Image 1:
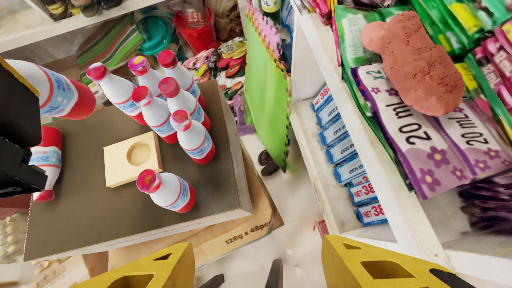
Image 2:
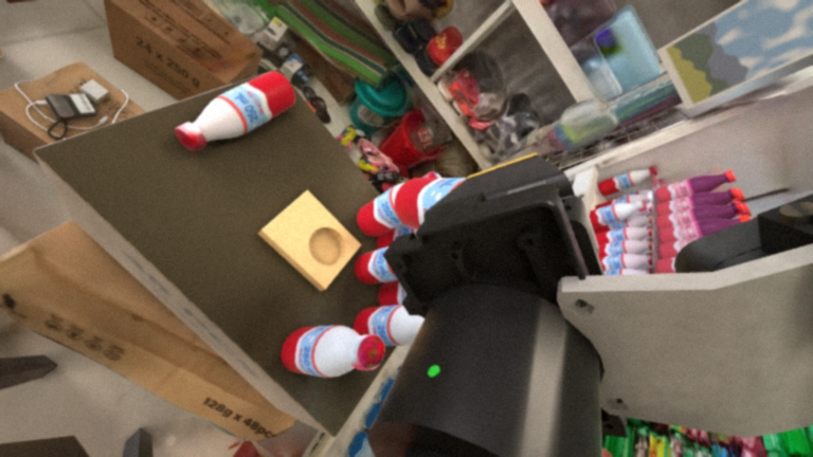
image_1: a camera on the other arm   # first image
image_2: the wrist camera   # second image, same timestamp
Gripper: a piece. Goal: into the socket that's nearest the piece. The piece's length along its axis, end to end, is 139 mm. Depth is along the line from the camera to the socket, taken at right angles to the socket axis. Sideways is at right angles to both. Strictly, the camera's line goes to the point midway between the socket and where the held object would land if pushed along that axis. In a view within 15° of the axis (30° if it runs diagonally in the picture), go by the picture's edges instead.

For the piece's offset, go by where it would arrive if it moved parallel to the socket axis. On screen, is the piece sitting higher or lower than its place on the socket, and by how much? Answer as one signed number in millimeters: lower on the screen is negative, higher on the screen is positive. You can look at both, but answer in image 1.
+23 mm
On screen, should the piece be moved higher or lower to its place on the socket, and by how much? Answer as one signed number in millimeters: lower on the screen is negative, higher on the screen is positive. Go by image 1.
-23 mm
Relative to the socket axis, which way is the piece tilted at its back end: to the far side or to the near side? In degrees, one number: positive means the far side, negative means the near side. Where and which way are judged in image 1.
-25.4
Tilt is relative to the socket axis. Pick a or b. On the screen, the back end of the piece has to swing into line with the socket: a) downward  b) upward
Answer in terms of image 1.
b
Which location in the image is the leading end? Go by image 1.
(77, 101)
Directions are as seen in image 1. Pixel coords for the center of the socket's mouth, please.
(138, 153)
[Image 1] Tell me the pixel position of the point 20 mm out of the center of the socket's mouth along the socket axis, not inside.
(131, 149)
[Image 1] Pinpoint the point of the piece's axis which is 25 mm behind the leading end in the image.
(64, 98)
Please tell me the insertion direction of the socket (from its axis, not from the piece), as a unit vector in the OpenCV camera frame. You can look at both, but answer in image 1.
[0.11, 0.34, 0.93]
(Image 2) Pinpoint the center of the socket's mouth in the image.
(327, 246)
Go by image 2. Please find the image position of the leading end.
(415, 202)
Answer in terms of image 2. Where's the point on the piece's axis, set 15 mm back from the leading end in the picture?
(423, 204)
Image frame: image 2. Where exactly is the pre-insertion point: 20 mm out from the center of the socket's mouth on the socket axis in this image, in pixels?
(334, 241)
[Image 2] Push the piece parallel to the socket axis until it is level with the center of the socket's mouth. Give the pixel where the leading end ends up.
(344, 241)
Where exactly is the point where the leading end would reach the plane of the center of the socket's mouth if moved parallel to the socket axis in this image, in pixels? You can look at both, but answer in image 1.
(143, 141)
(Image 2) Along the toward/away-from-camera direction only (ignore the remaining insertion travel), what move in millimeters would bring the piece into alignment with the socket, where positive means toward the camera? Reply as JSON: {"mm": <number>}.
{"mm": 23}
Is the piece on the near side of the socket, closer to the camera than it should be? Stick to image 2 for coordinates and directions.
No
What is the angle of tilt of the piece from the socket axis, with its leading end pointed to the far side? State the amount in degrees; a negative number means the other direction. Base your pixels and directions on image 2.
21.9
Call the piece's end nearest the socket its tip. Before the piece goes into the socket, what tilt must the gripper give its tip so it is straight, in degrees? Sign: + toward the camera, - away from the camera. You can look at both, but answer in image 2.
+21.9°
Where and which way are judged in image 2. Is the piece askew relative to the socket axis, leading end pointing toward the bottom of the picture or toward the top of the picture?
Up
